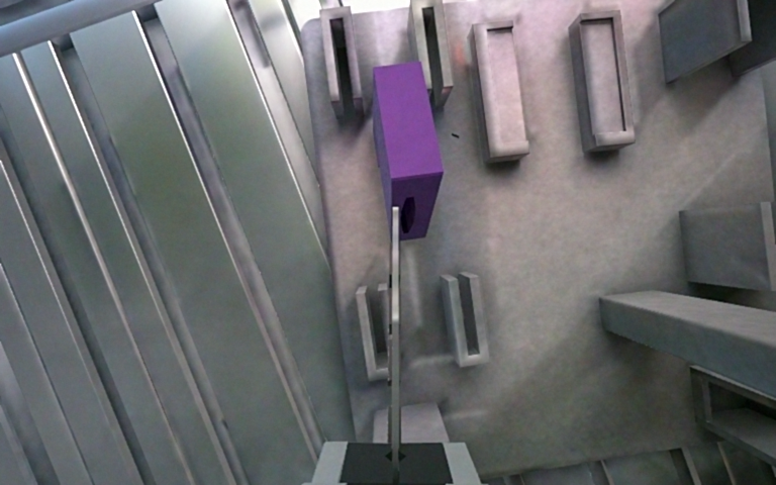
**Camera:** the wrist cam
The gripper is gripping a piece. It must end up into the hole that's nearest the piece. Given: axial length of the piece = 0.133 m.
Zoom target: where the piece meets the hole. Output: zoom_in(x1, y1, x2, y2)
zoom_in(130, 65, 550, 485)
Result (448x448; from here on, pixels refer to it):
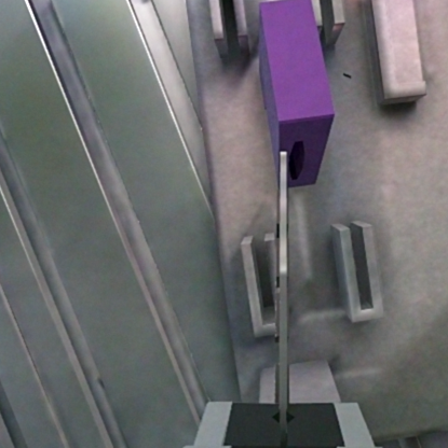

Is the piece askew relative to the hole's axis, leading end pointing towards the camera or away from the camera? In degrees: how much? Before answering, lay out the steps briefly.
If it were straight, the piece would be seen about 72° from end-on
It's seen about 62° from end-on
Its back end leans 72 - 62 = 10° towards the camera, so its leading end points away from the camera
So: 10° away

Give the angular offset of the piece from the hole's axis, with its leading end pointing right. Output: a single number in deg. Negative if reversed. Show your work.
Leading end at (282, 180)
50 mm back along its center line: (282, 367)
If it were straight, that would be at (311, 365)
The difference has a component of 27.3 px left
At about 4.08 px/mm, that's 27.3 / 4.08 = 6.7 mm
Its back end leans asin(6.7 / 50) = 8° that way, so its leading end points right
So: 8

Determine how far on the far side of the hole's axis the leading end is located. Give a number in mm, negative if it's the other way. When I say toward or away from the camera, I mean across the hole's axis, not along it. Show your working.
Leading end at (282, 180), hole at (296, 162)
Gap along the axis ≈ 7.0 mm
Pushed straight in, it lands at (279, 158)
Its miss has a component of 7.0 px towards the camera
Scale that way ≈ 1.17 px/mm
Offset = 7.0 / 1.17 = 6.0 mm
So: -6.0

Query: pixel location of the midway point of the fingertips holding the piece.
(282, 433)

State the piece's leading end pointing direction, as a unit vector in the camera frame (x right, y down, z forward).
[0.01, -0.89, 0.45]

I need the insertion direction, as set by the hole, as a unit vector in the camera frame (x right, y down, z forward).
[-0.14, -0.95, 0.29]

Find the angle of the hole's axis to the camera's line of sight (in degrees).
70

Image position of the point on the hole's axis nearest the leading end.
(299, 184)
